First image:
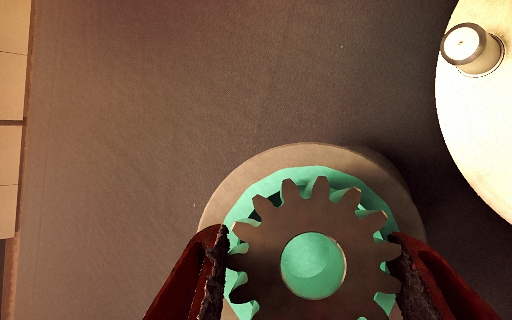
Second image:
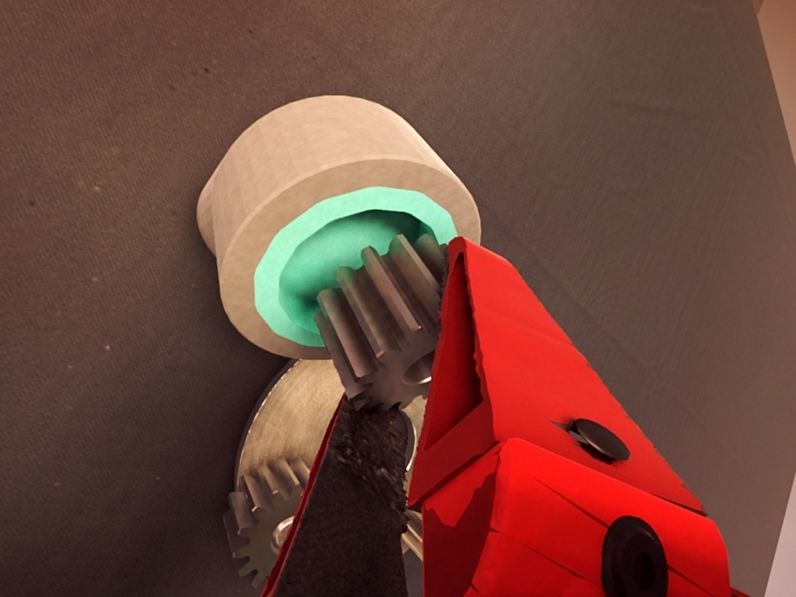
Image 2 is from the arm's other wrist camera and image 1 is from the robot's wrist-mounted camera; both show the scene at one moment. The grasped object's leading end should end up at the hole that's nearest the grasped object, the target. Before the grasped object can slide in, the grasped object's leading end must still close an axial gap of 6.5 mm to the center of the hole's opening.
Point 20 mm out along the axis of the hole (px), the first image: (316, 277)
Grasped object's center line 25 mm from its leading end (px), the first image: (312, 264)
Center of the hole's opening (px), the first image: (309, 259)
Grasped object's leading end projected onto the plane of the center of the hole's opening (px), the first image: (302, 247)
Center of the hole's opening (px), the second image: (364, 281)
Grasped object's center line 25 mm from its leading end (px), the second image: (430, 365)
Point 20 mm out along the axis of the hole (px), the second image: (388, 334)
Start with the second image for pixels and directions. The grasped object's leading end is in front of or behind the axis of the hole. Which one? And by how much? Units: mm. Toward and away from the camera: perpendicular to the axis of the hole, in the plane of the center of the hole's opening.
Behind, 1 mm
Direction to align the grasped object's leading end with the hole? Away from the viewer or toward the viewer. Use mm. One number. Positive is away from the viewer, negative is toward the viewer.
-1
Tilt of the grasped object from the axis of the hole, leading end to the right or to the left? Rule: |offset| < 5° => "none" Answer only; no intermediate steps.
none
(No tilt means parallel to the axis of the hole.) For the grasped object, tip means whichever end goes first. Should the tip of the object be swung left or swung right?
It should be swung right.
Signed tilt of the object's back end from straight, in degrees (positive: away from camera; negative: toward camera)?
+4°
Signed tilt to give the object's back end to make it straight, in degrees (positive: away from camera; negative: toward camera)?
-4°
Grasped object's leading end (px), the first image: (304, 251)
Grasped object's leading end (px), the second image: (387, 292)
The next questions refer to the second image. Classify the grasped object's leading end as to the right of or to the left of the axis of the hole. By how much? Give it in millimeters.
Right, 4 mm
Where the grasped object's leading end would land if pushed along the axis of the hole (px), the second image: (379, 277)
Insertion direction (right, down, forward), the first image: [0.06, 0.02, 1.00]
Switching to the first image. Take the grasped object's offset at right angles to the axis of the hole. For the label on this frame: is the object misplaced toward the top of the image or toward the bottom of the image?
Top
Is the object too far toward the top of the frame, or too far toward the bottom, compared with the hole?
Too far toward the top
